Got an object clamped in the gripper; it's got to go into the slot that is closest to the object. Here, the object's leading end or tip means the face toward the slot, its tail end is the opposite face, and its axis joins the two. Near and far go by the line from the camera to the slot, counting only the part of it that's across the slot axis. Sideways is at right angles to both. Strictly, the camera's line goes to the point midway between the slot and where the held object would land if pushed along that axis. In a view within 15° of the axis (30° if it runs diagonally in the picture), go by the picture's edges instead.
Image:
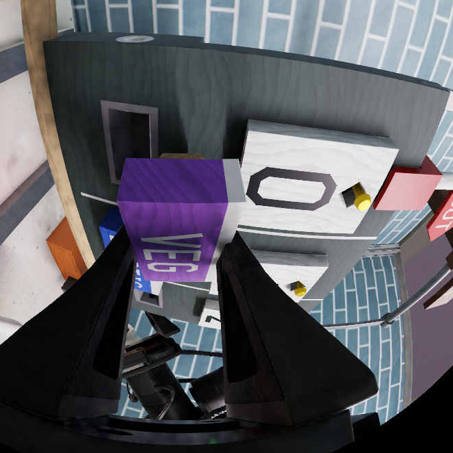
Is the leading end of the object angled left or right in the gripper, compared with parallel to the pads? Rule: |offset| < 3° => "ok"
ok
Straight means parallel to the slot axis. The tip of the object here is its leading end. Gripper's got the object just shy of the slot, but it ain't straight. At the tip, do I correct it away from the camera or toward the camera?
Away
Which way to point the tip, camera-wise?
Away from the camera.
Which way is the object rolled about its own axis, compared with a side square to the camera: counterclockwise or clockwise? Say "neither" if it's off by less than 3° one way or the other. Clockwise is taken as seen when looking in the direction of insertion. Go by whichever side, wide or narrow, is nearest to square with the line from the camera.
neither
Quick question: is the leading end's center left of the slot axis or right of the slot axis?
Right
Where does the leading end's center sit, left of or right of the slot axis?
Right
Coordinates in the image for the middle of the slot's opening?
(131, 150)
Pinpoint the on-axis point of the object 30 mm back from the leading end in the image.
(180, 242)
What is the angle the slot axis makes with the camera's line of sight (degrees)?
42.2°
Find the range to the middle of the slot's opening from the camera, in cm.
12.8 cm
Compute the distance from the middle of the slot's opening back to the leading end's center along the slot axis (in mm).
7.7 mm
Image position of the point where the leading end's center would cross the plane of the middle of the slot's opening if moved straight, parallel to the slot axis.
(185, 171)
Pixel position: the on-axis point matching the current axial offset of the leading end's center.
(124, 159)
